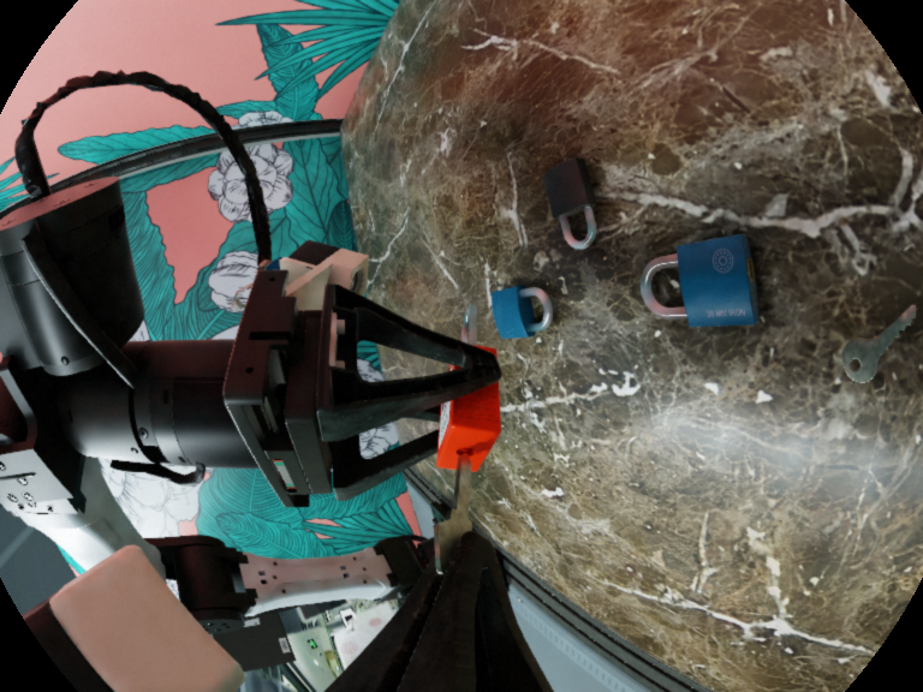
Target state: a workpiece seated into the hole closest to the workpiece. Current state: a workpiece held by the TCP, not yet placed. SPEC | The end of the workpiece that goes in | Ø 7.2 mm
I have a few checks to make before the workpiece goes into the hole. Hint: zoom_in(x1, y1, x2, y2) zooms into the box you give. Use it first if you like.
zoom_in(400, 420, 530, 550)
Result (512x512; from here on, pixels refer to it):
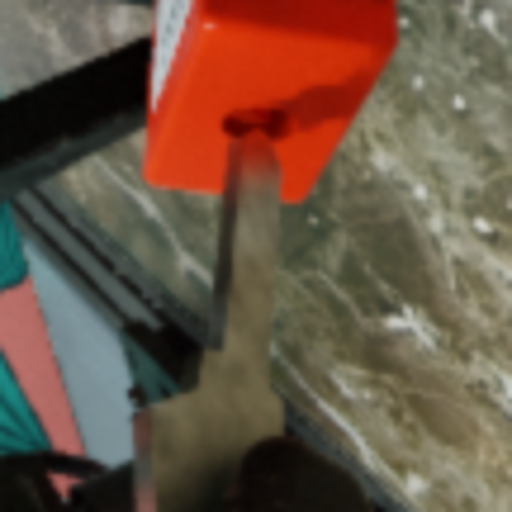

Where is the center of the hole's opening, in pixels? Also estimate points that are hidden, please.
(259, 125)

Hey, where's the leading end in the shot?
(257, 136)

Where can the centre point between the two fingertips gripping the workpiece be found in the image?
(273, 464)

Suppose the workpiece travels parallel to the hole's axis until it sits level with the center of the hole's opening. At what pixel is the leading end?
(257, 123)

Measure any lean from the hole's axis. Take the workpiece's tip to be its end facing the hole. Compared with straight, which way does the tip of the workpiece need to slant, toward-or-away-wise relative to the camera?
Toward the camera

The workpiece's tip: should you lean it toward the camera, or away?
toward

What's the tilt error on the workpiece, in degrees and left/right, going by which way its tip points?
3° right
